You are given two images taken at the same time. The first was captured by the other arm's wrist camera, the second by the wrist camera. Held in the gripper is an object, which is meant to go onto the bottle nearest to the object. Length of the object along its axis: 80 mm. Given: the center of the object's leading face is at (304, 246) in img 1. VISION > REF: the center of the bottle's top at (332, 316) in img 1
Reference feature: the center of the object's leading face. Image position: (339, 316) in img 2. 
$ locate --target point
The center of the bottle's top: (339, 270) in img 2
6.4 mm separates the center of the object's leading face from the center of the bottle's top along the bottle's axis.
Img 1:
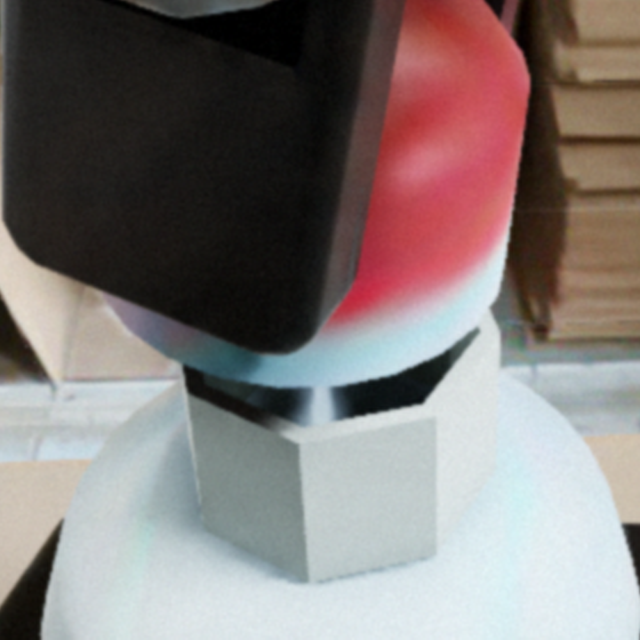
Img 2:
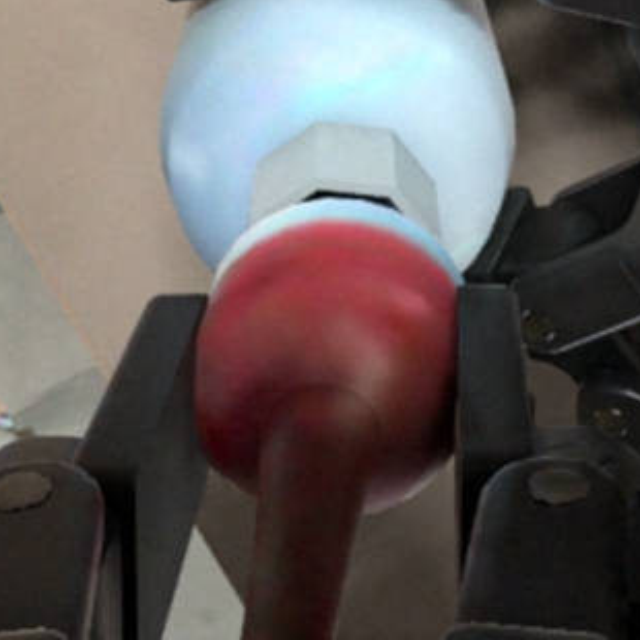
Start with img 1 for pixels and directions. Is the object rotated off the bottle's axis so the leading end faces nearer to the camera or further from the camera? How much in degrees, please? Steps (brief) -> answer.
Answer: Leading end at (304, 246)
10 mm back along its center line: (311, 135)
If it were straight, that would be at (296, 138)
The difference has a component of 2.8 px further from the camera
At about 8.12 px/mm, that's 2.8 / 8.12 = 0.3 mm
Its back end leans asin(0.3 / 10) = 2° that way, so its leading end points nearer to the camera
So: 2 deg nearer

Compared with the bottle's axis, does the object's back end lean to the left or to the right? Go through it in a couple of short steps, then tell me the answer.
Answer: Leading end at (304, 246)
10 mm back along its center line: (311, 135)
If it were straight, that would be at (296, 138)
The difference has a component of 14.8 px to the right
At about 14.06 px/mm, that's 14.8 / 14.06 = 1.1 mm
Its back end leans asin(1.1 / 10) = 6° that way, so its leading end points to the left
So: Right

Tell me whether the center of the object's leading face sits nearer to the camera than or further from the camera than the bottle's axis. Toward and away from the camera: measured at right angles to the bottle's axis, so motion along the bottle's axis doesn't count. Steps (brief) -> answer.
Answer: Img 1: leading end at (304, 246), bottle at (332, 316)
Img 2: leading end at (339, 316), bottle at (339, 270)
Let g be the gap along the axis, d the offset away from img 1's camera, and s the offset to the right in img 1
s ≈ -1.8 mm
In img 1 it looks 5.4 mm out along the axis: 0.74 g + 0.68 d + 0.01 s = 5.4
In img 2 it looks 0.0 mm across the axis (right is positive): -0.89 d - 0.46 s = 0.0
Solving: g = 6.5 mm, d = 0.9 mm
So: Further
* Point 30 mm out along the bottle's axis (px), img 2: (340, 435)
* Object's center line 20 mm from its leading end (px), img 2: (324, 416)
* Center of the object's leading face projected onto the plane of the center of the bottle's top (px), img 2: (339, 285)
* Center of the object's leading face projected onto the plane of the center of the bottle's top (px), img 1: (308, 310)
